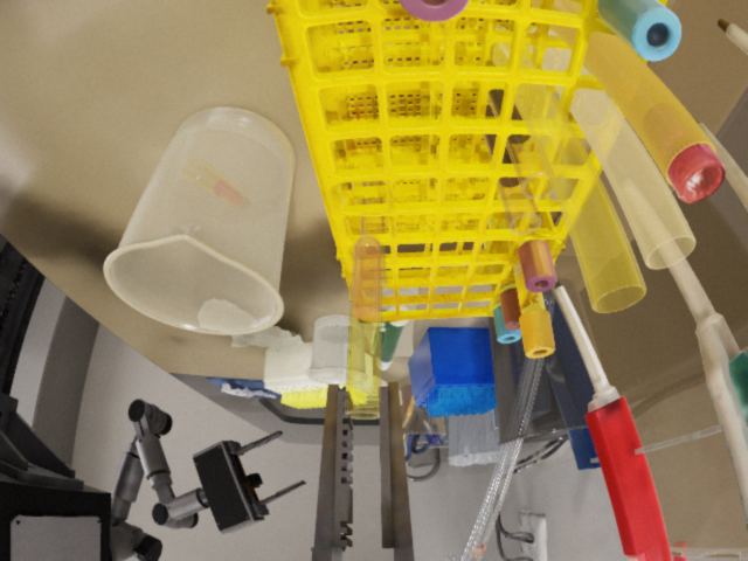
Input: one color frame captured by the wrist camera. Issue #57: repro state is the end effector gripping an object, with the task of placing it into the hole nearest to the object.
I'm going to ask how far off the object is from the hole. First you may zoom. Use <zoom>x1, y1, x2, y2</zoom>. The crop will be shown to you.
<zoom>280, 190, 430, 340</zoom>
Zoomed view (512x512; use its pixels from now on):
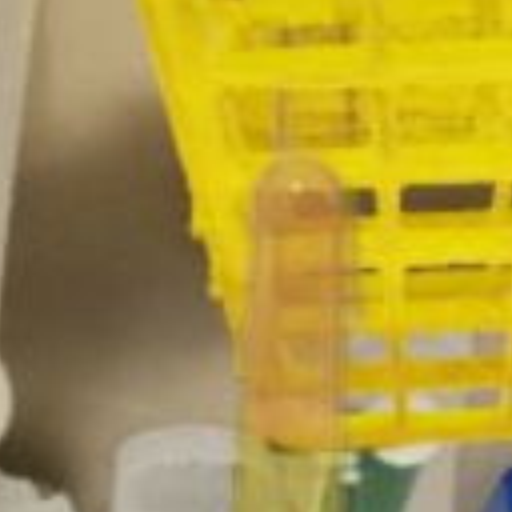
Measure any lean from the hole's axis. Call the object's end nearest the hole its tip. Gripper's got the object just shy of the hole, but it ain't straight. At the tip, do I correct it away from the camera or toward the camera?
Toward
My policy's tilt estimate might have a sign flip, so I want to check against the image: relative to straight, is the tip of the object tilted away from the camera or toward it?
The tip is tilted away from the camera.
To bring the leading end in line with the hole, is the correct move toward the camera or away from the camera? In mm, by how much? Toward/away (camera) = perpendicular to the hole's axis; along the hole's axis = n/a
Toward, 2.7 mm
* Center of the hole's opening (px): [302, 136]
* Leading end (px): [301, 159]
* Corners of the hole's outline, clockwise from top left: [223, 96], [368, 87], [375, 173], [242, 180]
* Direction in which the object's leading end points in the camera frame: [0.02, -0.85, 0.53]
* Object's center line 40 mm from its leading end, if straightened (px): [299, 456]
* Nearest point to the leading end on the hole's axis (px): [302, 146]
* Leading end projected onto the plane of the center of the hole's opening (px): [301, 149]
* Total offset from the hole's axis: 2.7 mm
